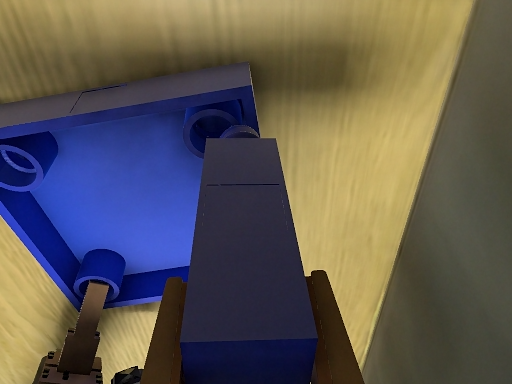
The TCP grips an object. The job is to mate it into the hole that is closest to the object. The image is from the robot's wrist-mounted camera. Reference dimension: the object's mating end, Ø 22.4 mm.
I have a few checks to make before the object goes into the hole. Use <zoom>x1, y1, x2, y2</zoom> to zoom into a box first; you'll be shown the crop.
<zoom>90, 50, 350, 310</zoom>
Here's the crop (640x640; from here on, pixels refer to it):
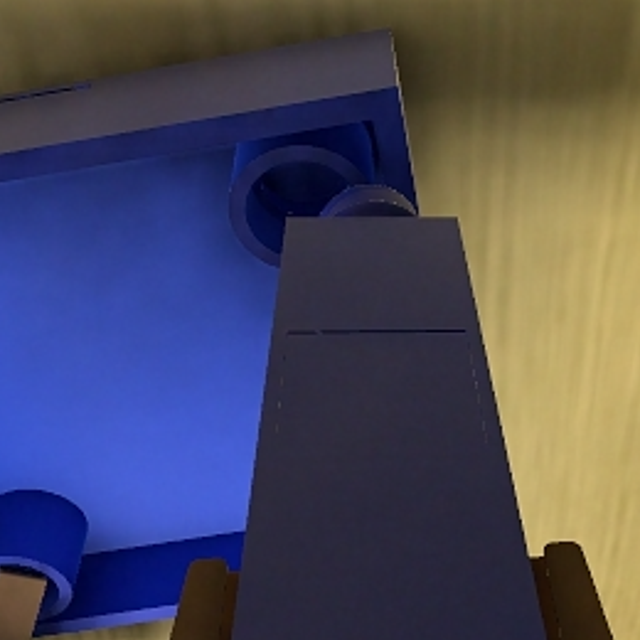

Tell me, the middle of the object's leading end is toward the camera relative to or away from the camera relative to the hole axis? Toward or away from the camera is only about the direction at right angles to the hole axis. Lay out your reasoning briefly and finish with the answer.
Leading end at x=369, y=228, hole at x=302, y=211
Gap along the axis ≈ 13.1 mm
Pushed straight in, it lands at x=367, y=195
Its miss has a component of 16.9 px toward the camera
Scale that way ≈ 4.05 px/mm
Offset = 16.9 / 4.05 = 4.2 mm
Final answer: toward

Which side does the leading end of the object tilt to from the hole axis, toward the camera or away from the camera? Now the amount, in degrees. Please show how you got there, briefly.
If it were straight, the object would be seen about 33° from end-on
It's seen about 26° from end-on
Its tail end leans 33 - 26 = 7° toward the camera, so its leading end points away from the camera
Final answer: away, 7°

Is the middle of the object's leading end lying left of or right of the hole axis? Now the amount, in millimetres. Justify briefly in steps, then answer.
Leading end at x=369, y=228, hole at x=302, y=211
Gap along the axis ≈ 13.1 mm
Pushed straight in, it lands at x=367, y=195
Its miss has a component of 65.1 px right
Scale that way ≈ 4.7 px/mm
Offset = 65.1 / 4.7 = 13.9 mm
Final answer: right, 13.9 mm

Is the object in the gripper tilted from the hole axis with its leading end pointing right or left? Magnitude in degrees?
right, 1°

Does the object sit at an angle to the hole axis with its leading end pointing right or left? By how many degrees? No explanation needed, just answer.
right, 1°
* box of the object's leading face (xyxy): [319, 182, 419, 272]
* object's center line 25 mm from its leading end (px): x=371, y=290
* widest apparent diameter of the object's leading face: 100 px
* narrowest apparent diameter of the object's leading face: 90 px
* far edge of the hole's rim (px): x=304, y=259
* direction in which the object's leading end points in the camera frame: [-0.05, -0.55, 0.83]
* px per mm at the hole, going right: 4.7
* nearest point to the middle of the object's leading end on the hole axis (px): x=301, y=246
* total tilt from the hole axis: 7°
